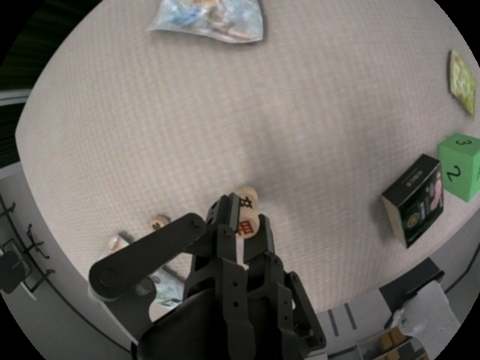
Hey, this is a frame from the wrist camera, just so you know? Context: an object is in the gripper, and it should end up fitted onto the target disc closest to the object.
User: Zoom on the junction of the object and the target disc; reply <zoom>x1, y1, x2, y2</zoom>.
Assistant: <zoom>180, 150, 280, 250</zoom>
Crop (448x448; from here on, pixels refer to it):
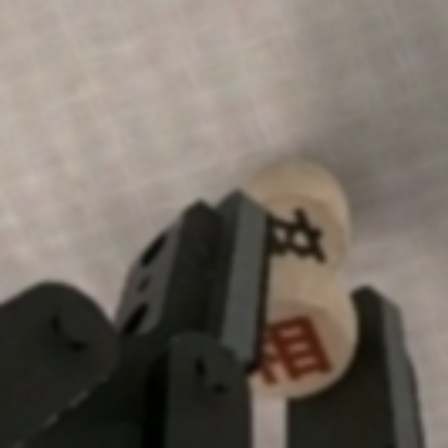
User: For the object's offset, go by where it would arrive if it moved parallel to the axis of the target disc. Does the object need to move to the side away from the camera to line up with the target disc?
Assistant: Yes
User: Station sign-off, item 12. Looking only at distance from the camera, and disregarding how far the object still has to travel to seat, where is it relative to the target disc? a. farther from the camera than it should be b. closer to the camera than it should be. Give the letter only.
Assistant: b
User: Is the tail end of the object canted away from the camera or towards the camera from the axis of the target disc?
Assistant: away
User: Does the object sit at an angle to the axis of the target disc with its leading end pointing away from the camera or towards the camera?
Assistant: towards
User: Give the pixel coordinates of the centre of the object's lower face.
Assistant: (281, 306)
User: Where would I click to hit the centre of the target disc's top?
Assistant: (290, 243)
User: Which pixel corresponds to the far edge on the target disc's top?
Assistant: (285, 292)
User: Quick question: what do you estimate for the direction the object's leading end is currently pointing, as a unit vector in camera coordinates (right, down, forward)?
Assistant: [0.05, -0.49, 0.87]
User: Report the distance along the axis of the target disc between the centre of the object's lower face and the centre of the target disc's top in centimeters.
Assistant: 3.16 cm
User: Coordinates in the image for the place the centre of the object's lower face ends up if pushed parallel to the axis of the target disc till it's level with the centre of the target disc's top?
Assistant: (289, 224)
